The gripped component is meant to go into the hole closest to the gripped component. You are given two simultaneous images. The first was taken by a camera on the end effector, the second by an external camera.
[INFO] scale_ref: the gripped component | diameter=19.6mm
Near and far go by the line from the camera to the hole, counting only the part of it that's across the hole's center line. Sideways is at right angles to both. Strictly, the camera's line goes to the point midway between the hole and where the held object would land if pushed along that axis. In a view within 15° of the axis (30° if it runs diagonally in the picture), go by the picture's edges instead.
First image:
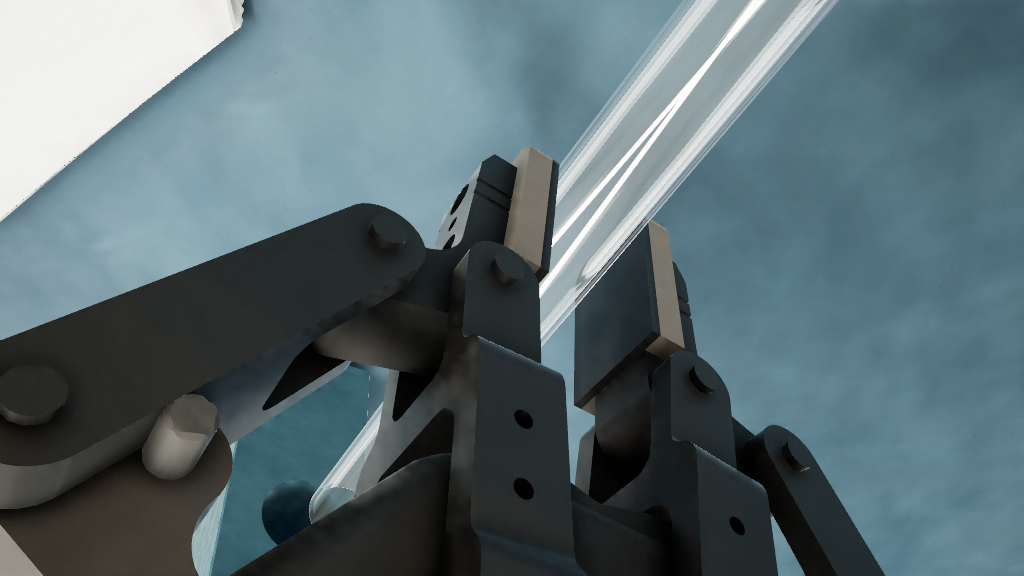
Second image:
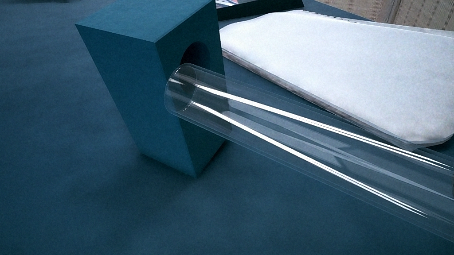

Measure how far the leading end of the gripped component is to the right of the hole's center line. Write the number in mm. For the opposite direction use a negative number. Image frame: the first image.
8.5
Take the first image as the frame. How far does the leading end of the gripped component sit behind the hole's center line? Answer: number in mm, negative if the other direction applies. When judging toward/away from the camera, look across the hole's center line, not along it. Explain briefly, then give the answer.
The first image: leading end at x=344, y=517, hole at x=301, y=516
The second image: leading end at x=181, y=88, hole at x=195, y=68
Let g be the gap along the axis, d the offset away from the first image's camera, and s the offset to the right in the first image
s ≈ 8.5 mm
In the first image it looks 6.0 mm out along the axis: 0.57 g + 0.82 d - 0.03 s = 6.0
In the second image it looks -3.3 mm out along the axis: 0.83 g + 0.1 d - 0.55 s = -3.3
Solving: g = 0.8 mm, d = 7.1 mm
So: 7.1
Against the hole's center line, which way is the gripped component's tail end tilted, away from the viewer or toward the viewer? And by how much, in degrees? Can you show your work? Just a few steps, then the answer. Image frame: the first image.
If it were straight, the gripped component would be seen about 37° from end-on
It's seen about 41° from end-on
Its tail end leans 41 - 37 = 4° away from the viewer, so its leading end points toward the viewer
So: Away, 4°
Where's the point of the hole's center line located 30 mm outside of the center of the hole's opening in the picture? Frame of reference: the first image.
x=351, y=452
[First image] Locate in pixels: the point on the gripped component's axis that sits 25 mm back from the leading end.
x=389, y=460
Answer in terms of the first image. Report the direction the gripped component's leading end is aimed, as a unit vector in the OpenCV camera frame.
[-0.54, 0.69, 0.48]
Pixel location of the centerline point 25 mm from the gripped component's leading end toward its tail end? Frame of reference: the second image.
x=240, y=113
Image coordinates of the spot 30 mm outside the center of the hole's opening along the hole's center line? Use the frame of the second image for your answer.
x=267, y=87
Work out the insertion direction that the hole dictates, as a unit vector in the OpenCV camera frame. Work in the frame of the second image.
[-0.86, -0.30, 0.42]
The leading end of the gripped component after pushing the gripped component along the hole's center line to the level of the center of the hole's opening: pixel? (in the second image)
x=179, y=88
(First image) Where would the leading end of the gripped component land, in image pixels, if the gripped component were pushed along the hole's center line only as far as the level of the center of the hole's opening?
x=343, y=518
